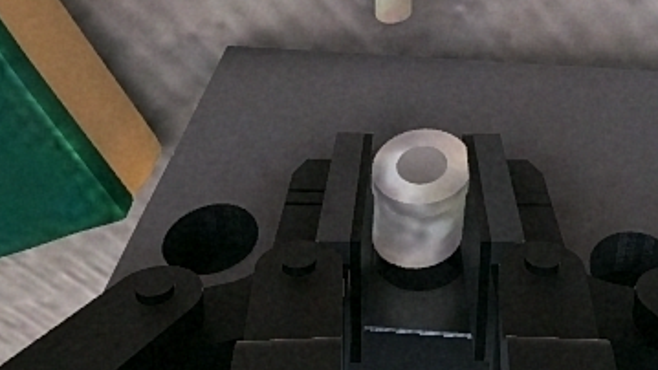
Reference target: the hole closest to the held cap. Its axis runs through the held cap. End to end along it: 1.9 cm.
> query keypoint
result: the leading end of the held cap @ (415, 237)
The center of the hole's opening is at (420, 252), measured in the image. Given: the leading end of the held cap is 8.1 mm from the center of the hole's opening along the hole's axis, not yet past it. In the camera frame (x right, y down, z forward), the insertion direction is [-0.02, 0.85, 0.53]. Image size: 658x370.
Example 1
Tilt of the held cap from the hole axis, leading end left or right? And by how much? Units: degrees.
3° left

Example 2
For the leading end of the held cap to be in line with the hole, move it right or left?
Right

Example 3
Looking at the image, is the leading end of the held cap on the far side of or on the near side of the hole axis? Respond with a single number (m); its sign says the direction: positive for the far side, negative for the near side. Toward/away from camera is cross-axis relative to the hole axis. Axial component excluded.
-0.0038

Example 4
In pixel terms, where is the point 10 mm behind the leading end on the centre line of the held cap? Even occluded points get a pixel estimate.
(418, 198)

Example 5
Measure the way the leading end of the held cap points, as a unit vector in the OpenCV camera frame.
[-0.07, 0.83, 0.55]

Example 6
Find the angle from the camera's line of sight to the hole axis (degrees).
43

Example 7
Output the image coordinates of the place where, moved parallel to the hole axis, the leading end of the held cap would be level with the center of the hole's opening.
(415, 267)
